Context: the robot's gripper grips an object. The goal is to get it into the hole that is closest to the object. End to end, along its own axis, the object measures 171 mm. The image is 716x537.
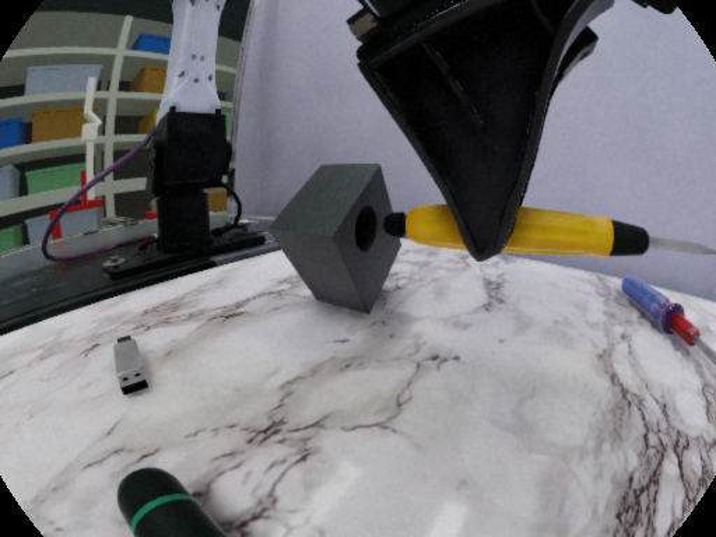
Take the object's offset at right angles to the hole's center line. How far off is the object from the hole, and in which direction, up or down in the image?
3 mm up
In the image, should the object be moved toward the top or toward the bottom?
Bottom
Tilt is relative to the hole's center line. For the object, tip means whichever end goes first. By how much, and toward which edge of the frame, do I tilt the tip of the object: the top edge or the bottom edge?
5° toward the top edge
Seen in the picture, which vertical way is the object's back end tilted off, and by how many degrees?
Up, 5°
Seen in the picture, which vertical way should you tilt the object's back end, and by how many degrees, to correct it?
Down, 5°
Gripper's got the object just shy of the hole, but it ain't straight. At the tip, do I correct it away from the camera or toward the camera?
Toward
